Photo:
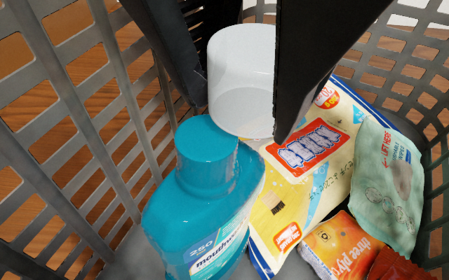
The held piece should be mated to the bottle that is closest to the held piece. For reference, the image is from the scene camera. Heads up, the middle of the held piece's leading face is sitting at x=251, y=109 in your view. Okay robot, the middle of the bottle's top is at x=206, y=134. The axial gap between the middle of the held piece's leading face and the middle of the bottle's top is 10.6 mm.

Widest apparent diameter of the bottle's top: 65 px
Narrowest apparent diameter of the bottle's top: 48 px
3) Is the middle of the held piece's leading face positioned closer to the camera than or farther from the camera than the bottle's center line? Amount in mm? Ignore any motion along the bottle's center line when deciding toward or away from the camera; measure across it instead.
4.9 mm farther
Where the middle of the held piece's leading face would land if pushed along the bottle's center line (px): x=248, y=128
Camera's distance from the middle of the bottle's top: 11.4 cm
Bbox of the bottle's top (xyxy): [173, 112, 238, 160]
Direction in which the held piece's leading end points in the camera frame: [-0.03, 0.70, 0.71]
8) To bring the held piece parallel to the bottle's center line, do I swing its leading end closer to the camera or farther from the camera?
Farther
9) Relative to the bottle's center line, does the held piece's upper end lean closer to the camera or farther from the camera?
Farther
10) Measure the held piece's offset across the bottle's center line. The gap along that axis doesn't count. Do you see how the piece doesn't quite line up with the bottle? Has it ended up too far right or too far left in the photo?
It's ended up too far right.
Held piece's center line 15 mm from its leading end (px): x=255, y=75
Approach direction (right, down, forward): [-0.03, 0.65, 0.76]
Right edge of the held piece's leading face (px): x=294, y=112
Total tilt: 4°
